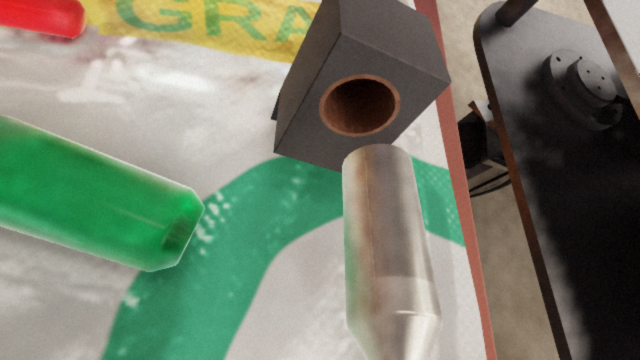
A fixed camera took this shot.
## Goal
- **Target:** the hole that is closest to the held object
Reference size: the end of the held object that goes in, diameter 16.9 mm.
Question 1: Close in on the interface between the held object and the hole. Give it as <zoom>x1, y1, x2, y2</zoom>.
<zoom>170, 0, 530, 360</zoom>
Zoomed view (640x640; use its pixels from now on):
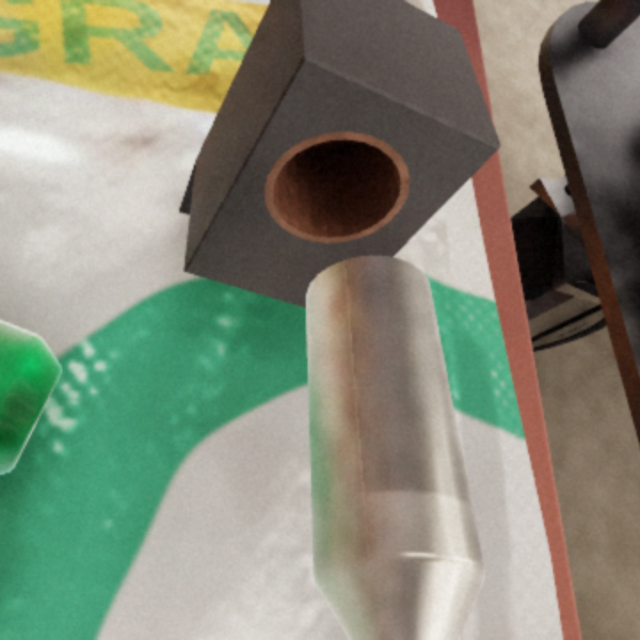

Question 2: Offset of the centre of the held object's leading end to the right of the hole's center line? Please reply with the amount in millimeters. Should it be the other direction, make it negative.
2.8

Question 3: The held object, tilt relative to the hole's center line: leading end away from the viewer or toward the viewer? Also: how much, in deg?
1° away

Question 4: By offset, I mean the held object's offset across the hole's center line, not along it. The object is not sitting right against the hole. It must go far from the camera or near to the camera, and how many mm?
Far from the camera, by 0.9 mm.

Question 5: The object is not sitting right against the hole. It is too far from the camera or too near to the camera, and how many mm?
Too near to the camera, by 0.9 mm.
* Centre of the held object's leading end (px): (367, 295)
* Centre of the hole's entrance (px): (336, 192)
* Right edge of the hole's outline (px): (401, 183)
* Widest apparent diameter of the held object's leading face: 126 px
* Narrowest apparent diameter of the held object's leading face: 78 px
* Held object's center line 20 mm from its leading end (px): (382, 429)
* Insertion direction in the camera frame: [0.00, -0.81, 0.58]
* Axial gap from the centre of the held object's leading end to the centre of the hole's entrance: 21.8 mm
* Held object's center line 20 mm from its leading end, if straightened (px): (383, 431)
